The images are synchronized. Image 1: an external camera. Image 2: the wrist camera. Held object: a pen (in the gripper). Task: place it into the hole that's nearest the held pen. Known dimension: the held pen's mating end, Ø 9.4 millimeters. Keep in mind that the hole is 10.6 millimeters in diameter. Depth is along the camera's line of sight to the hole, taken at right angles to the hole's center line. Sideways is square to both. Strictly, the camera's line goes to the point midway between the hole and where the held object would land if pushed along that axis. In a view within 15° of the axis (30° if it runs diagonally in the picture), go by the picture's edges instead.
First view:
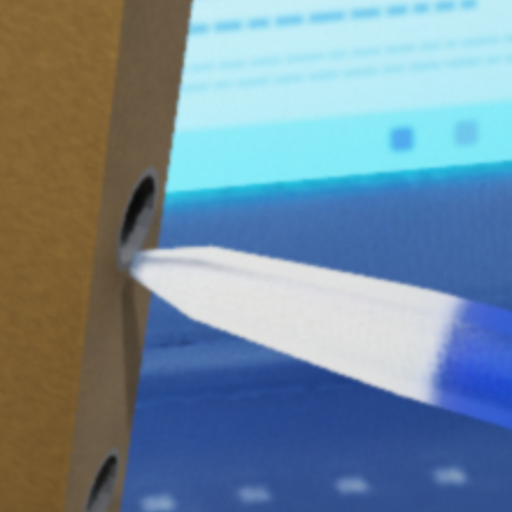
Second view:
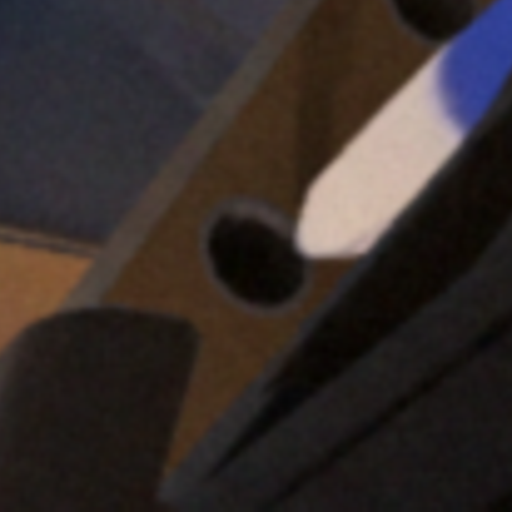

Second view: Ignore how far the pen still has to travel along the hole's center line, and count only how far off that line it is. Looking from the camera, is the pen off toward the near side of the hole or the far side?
Far side

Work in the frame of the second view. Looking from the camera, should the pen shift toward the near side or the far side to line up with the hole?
Near side

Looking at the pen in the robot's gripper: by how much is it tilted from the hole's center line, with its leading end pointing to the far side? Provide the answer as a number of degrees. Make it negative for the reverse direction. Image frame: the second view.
1.7

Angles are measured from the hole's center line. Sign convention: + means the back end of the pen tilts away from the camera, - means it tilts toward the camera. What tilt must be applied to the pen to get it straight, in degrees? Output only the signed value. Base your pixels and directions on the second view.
+1.7

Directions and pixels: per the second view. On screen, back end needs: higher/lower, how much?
Higher, 1.8°

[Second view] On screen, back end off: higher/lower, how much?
Lower, 1.8°
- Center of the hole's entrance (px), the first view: [137, 219]
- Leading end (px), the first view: [134, 263]
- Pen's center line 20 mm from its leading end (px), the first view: [305, 311]
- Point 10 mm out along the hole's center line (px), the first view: [220, 243]
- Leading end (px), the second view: [307, 243]
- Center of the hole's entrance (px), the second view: [257, 255]
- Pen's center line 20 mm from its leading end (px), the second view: [408, 162]
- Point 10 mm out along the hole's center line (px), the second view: [304, 212]
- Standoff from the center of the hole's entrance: 1 mm
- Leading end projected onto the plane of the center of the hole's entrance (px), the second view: [300, 249]
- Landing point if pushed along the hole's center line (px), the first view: [123, 260]

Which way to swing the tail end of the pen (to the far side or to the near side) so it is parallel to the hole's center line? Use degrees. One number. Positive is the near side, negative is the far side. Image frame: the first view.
-2.3

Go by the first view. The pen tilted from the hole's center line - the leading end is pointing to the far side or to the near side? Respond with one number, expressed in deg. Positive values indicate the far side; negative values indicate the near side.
2.3
